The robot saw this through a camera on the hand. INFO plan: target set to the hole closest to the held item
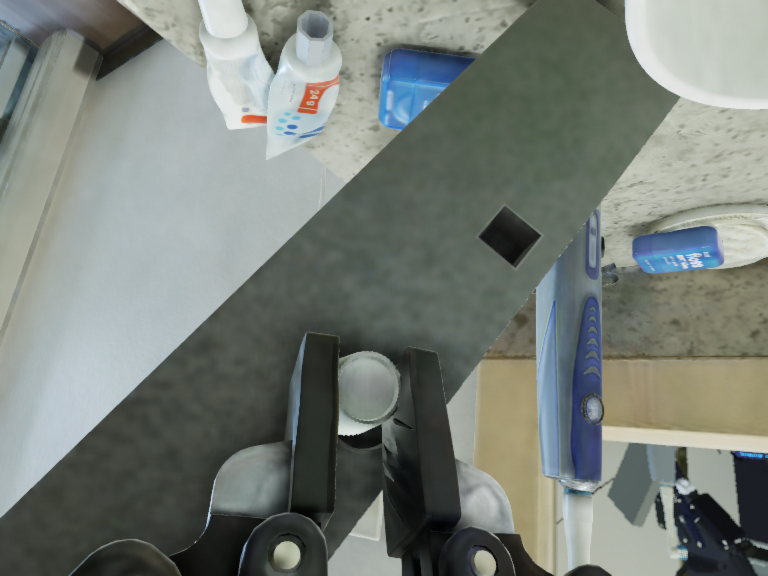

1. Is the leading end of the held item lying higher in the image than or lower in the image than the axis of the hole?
Higher

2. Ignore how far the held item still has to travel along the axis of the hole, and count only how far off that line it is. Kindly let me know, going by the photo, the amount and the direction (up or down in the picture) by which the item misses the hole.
Up, 3.0 mm

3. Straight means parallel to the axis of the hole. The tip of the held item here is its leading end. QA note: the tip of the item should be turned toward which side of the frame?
Right

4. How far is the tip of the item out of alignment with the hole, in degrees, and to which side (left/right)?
7 degrees, left
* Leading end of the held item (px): (348, 395)
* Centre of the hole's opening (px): (368, 408)
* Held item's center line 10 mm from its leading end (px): (357, 392)
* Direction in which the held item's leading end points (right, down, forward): [-0.28, 0.27, 0.92]
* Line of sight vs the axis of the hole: 8°

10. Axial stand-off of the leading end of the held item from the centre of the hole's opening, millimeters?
Unclear when looking along the axis: probably 0 to 7 mm. A side view would settle it.
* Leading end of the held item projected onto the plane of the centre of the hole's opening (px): (348, 395)
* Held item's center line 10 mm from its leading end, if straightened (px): (352, 392)
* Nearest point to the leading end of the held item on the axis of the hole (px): (368, 408)
